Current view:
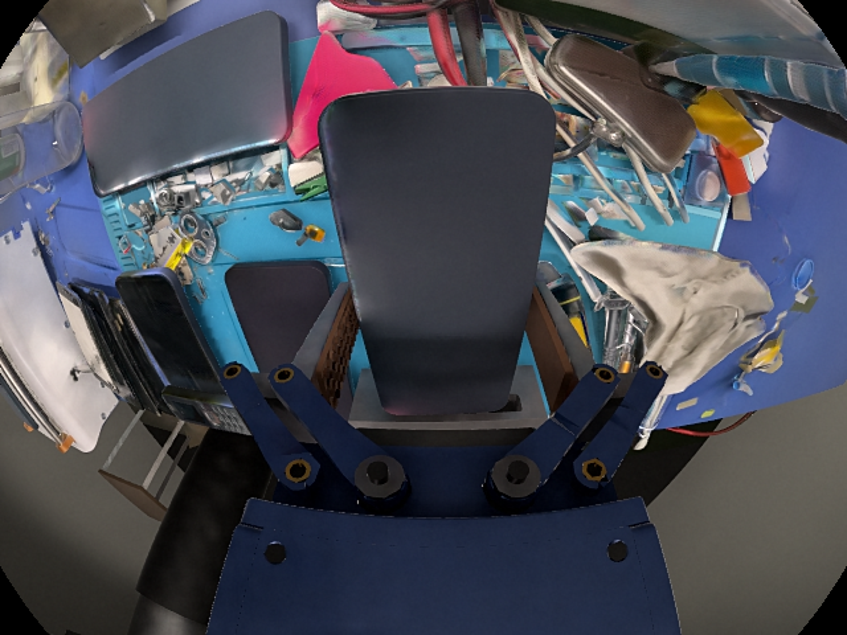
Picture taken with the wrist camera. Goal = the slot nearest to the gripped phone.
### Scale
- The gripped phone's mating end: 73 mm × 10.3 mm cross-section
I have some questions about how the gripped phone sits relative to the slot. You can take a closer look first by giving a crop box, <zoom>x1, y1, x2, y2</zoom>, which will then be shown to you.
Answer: <zoom>240, 10, 690, 460</zoom>
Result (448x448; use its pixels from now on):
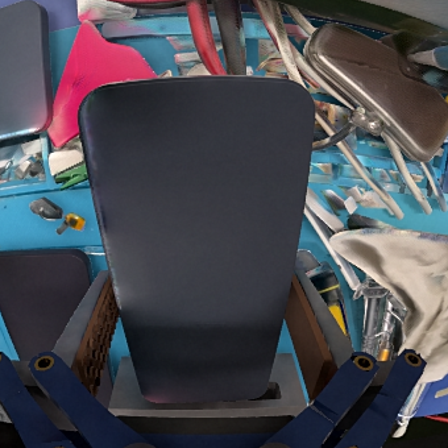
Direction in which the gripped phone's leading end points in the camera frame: [0.06, 0.73, 0.68]
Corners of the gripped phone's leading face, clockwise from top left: (153, 390), (254, 386), (256, 400), (152, 403)
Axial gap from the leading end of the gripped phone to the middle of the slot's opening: 1.8 mm
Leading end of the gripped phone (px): (204, 395)
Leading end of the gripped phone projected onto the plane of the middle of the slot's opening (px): (204, 397)

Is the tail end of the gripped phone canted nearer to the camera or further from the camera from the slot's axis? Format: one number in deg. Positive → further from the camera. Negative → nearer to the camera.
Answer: -9
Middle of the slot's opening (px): (218, 392)

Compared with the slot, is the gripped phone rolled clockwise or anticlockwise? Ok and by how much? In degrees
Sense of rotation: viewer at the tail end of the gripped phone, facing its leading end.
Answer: 1° anticlockwise

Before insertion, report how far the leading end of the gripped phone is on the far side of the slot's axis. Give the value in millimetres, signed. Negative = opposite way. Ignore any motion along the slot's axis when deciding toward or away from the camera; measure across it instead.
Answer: -4.3

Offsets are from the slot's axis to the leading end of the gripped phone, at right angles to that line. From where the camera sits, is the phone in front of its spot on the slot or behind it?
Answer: in front
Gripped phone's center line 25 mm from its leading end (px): (203, 372)
